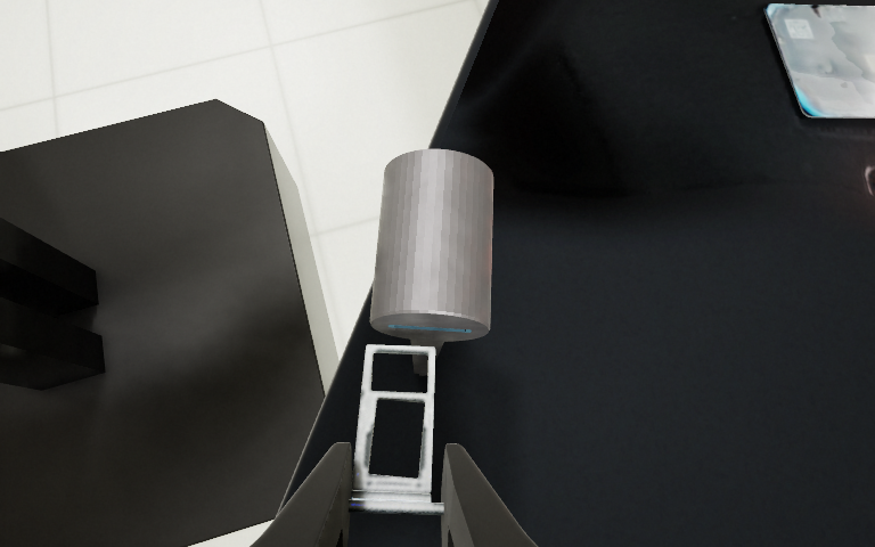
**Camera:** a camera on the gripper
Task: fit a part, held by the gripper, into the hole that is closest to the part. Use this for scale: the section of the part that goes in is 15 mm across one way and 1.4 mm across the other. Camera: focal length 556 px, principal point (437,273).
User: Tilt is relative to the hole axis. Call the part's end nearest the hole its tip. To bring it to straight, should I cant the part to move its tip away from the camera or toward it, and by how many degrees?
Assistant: Tip toward the camera, 8°
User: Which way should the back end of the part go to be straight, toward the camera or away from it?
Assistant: Away from the camera, by 8°.
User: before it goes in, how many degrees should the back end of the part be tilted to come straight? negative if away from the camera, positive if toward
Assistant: -8°
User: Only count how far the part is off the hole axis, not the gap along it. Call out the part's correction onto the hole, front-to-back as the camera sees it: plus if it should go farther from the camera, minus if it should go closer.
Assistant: +3.1 mm
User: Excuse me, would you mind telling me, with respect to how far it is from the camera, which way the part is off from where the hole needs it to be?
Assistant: Too near the camera
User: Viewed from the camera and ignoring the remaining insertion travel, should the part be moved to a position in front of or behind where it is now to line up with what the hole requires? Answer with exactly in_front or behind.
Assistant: behind
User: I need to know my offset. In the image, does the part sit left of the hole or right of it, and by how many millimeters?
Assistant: Left of it, 6.0 mm
